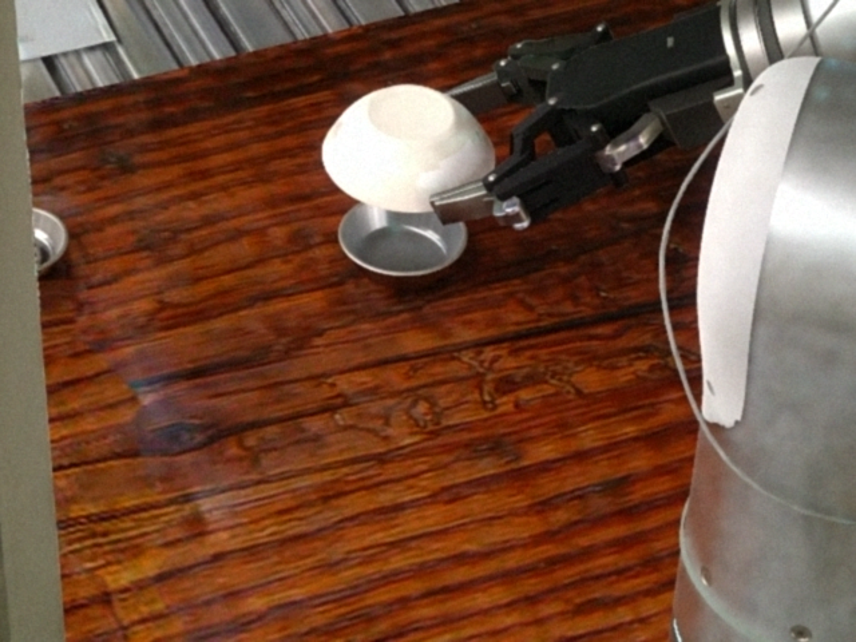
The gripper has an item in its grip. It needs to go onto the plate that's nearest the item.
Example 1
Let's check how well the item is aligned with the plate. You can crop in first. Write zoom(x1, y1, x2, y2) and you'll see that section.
zoom(270, 90, 580, 400)
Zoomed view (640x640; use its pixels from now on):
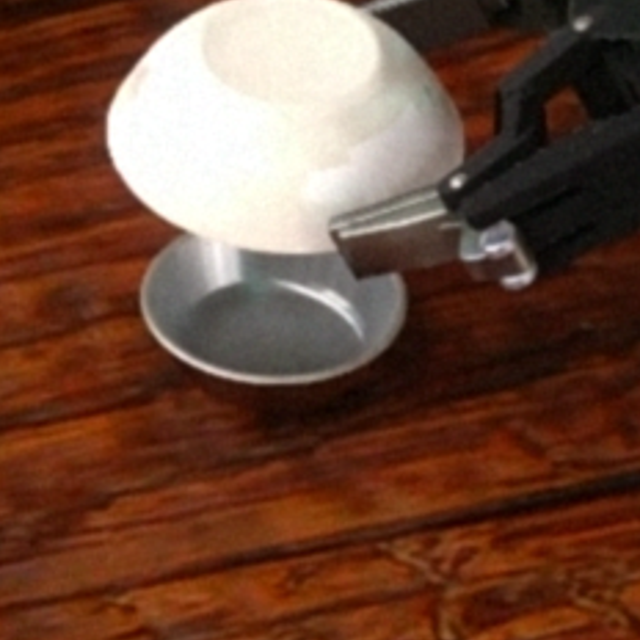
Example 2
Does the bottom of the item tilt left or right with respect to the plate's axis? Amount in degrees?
0.3 degrees right
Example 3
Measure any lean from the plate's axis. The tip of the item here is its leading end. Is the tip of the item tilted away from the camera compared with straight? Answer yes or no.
yes
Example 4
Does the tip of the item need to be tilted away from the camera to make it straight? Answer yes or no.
no
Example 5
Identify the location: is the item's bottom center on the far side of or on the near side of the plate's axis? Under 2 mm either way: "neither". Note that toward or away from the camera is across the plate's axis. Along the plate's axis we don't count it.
far side
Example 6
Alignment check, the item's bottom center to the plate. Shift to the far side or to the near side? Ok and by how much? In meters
0.0052 m to the near side
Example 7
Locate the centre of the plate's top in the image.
(274, 295)
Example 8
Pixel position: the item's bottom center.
(285, 137)
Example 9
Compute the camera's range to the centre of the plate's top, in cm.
164.1 cm
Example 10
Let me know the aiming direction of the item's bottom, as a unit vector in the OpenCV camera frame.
[-0.03, 0.72, 0.69]
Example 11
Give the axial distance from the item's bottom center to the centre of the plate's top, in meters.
0.0529
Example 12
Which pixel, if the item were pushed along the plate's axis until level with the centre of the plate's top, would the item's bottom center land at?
(280, 283)
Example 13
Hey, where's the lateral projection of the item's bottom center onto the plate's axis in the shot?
(279, 148)
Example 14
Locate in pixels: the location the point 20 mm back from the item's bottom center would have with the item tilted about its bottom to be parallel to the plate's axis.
(287, 80)
